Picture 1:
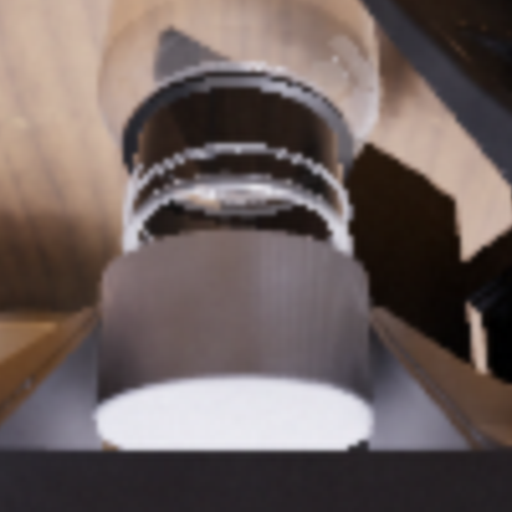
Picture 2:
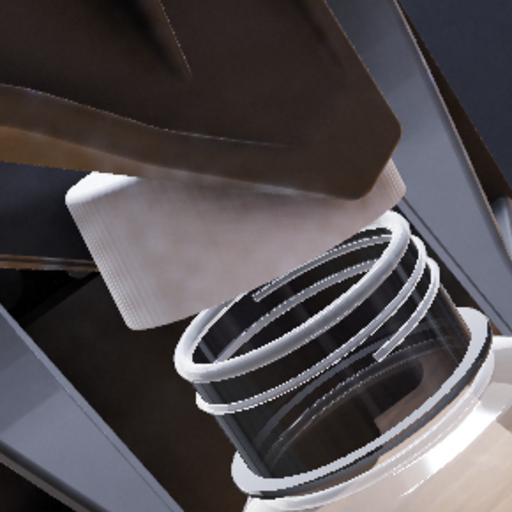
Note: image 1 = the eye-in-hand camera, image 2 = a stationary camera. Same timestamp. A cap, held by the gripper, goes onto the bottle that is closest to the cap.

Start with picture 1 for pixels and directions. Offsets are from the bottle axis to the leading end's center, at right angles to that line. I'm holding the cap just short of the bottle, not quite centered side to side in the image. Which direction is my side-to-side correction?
Leftward.
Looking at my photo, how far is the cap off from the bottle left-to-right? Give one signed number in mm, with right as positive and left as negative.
+0.7 mm
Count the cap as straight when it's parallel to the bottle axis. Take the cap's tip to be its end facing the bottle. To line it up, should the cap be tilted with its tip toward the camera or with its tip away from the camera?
Tilt it 10° with its tip away from the camera.
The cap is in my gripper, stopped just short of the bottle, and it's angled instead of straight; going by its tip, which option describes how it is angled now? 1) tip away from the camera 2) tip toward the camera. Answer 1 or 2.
2
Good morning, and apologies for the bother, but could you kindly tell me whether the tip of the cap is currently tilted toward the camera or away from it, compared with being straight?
Toward
